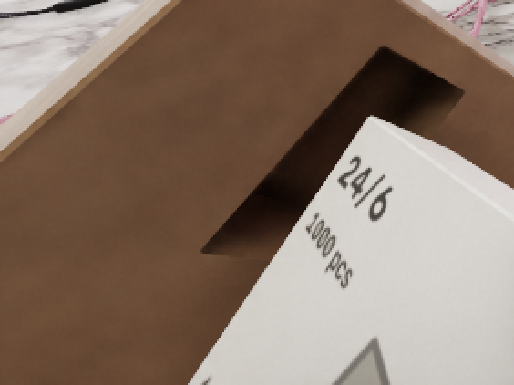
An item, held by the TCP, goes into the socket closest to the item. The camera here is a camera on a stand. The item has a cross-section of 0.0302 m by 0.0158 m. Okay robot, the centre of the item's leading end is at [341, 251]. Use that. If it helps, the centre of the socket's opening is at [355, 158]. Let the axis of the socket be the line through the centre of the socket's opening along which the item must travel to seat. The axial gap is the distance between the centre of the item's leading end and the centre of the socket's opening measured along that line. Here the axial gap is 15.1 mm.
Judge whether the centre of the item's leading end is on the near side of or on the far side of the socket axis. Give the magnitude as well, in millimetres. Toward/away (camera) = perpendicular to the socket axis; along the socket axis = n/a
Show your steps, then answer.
Leading end at [341, 251], socket at [355, 158]
Gap along the axis ≈ 15.1 mm
Pushed straight in, it lands at [326, 174]
Its miss has a component of 2.2 px to the far side
Scale that way ≈ 4.99 px/mm
Offset = 2.2 / 4.99 = 0.4 mm
Answer: 0.4 mm to the far side

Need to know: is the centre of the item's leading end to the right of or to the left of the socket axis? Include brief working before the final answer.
Leading end at [341, 251], socket at [355, 158]
Gap along the axis ≈ 15.1 mm
Pushed straight in, it lands at [326, 174]
Its miss has a component of 32.6 px left
Scale that way ≈ 7.79 px/mm
Offset = 32.6 / 7.79 = 4.2 mm
Answer: left

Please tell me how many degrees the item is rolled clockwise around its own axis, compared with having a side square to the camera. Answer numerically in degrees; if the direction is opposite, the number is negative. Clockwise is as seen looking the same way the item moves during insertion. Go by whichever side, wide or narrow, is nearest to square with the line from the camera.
-27

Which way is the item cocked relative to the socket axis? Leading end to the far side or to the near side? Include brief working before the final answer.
If it were straight, the item would be seen about 47° from end-on
It's seen about 38° from end-on
Its rear end leans 47 - 38 = 9° to the near side, so its leading end points to the far side
Answer: far side

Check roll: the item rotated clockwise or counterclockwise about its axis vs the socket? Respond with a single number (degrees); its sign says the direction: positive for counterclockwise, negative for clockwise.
-1

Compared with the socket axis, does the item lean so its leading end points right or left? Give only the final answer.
left
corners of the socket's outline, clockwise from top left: [382, 44], [466, 91], [330, 267], [198, 252]
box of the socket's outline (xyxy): [198, 44, 466, 267]
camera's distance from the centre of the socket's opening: 8.0 cm
